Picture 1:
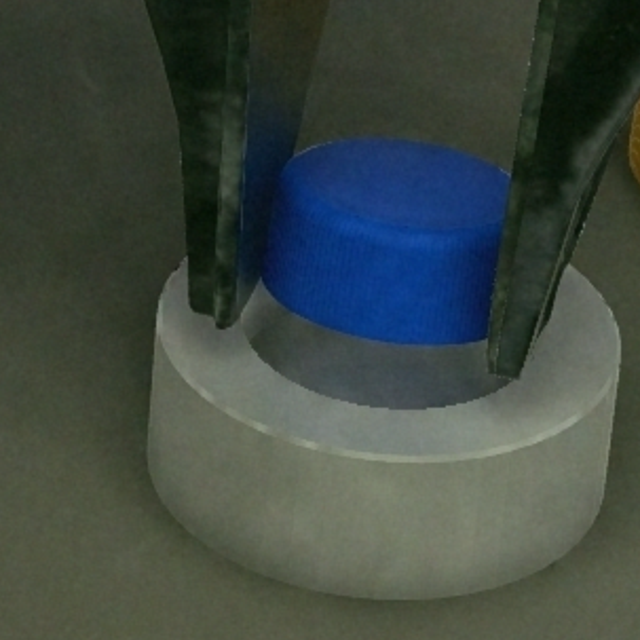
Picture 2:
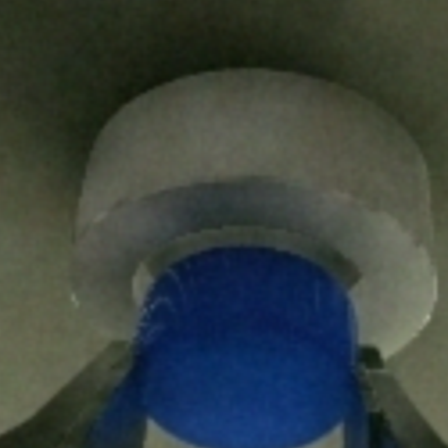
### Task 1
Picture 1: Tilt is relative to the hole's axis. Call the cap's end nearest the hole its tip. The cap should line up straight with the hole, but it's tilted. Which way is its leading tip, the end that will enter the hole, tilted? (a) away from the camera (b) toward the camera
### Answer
b
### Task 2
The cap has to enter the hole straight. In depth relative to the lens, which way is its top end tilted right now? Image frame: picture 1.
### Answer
Away from the lens
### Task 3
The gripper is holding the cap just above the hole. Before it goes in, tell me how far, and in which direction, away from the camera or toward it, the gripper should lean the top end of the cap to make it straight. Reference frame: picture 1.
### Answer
10 degrees, toward the camera
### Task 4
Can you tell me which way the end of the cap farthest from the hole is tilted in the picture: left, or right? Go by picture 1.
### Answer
Right
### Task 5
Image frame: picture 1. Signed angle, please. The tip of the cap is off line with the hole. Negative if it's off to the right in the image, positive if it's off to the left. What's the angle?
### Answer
2°
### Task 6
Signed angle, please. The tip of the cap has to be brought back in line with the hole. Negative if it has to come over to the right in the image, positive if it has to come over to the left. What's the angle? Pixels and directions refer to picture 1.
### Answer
-2°
